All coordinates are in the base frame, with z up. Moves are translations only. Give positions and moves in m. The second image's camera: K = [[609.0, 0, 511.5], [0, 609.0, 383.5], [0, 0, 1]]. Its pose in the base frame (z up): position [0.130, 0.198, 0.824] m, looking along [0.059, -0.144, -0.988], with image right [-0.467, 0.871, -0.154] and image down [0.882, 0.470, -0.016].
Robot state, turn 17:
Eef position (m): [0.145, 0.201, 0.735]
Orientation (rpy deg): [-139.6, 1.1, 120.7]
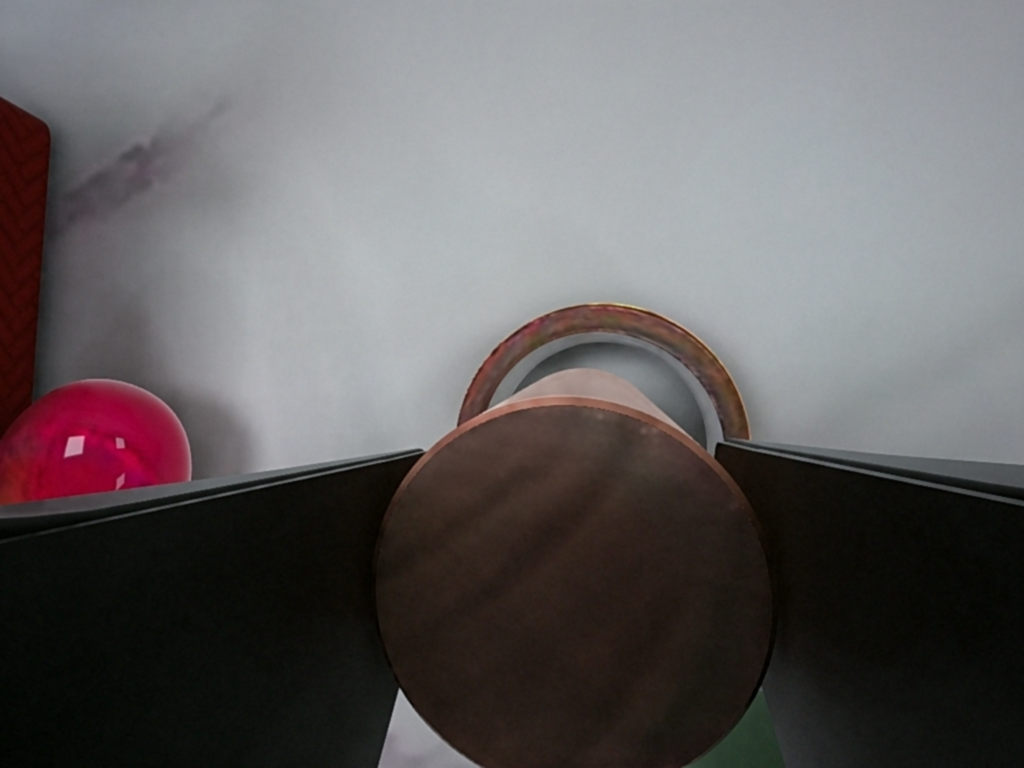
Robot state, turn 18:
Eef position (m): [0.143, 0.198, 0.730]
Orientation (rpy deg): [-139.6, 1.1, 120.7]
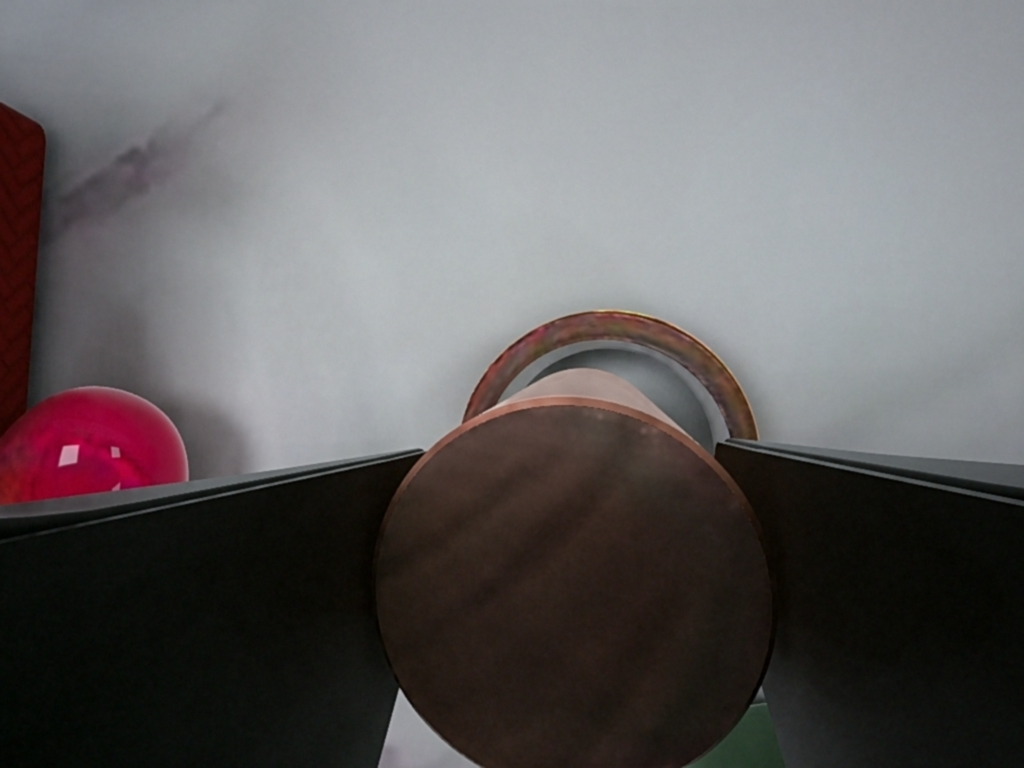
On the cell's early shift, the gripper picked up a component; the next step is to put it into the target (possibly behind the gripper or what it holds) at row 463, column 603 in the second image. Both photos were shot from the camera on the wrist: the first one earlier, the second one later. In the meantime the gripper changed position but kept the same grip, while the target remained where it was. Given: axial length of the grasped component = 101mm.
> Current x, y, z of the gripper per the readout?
[0.143, 0.198, 0.730]

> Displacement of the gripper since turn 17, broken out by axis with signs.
[-0.002, -0.003, -0.005]

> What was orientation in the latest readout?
[-139.6, 1.1, 120.7]

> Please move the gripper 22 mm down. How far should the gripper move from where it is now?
[0.000, 0.000, -0.022]
